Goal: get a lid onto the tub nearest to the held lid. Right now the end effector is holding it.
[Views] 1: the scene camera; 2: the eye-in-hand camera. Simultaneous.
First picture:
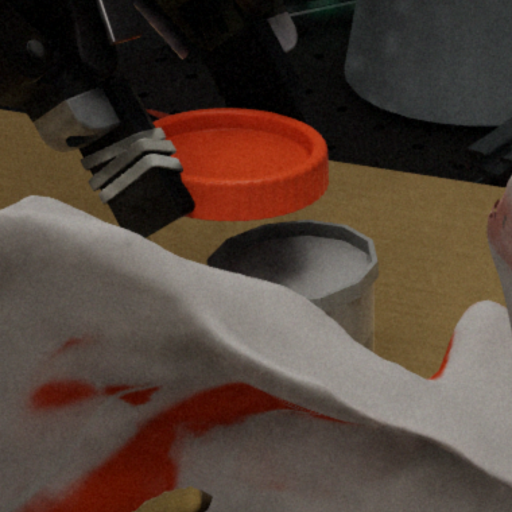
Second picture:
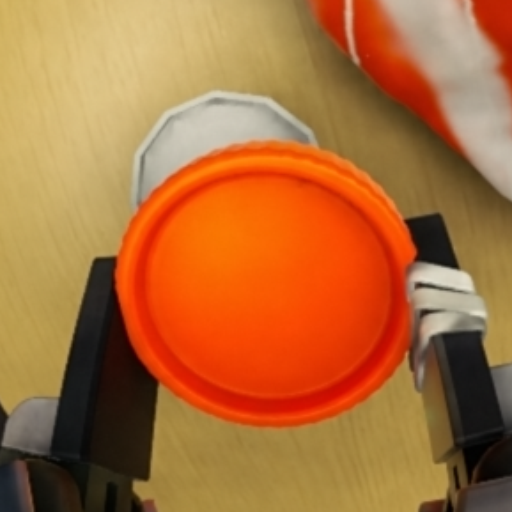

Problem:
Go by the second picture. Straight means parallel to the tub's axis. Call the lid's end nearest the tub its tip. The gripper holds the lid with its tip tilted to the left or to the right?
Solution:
The tip is tilted to the right.
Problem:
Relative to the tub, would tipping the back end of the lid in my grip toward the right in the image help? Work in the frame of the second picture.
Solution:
Yes
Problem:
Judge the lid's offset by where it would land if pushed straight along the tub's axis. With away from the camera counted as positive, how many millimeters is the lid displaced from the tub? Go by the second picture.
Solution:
10.1 mm
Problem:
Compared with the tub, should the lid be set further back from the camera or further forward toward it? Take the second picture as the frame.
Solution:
Further forward
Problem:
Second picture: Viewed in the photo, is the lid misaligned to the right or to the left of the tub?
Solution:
Right
